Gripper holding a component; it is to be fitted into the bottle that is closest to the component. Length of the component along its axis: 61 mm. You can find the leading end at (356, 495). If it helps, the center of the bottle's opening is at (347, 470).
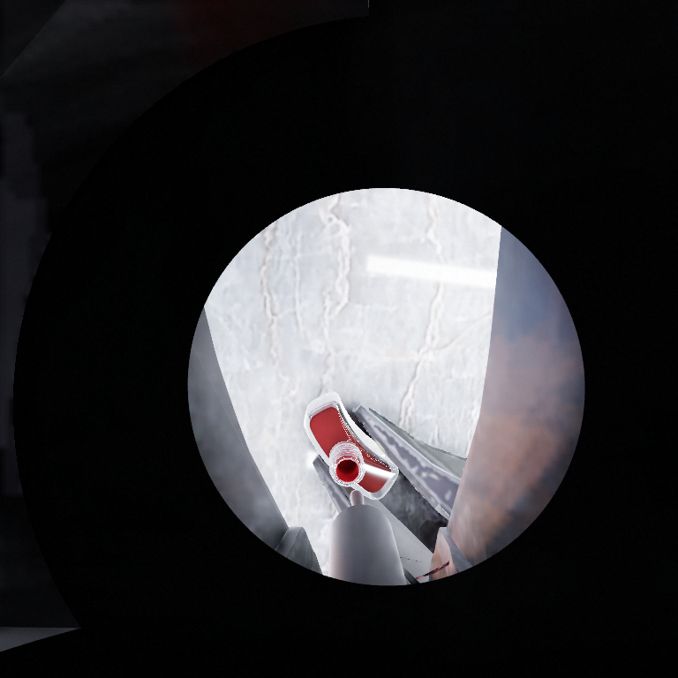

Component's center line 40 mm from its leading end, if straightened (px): (363, 575)
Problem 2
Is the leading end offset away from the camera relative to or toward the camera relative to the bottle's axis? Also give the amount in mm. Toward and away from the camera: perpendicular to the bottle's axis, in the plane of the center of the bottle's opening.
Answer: Away, 3 mm
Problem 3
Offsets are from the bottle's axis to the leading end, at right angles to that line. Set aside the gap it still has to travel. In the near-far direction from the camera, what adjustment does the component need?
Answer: Move it nearer the camera.
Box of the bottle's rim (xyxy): [336, 459, 358, 481]
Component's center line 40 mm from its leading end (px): (364, 569)
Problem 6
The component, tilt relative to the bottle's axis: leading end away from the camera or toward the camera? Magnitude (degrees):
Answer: Away, 2 degrees
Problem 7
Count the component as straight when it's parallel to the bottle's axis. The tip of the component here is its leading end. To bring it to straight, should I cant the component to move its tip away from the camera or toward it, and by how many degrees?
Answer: Tip toward the camera, 2°
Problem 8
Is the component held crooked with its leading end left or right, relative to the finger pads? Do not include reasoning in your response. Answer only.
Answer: Left
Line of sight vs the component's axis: 21 degrees
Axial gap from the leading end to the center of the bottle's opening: 13 mm
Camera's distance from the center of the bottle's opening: 14.8 cm
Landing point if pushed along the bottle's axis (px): (354, 479)
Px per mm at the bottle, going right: 3.0
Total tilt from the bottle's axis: 2 degrees
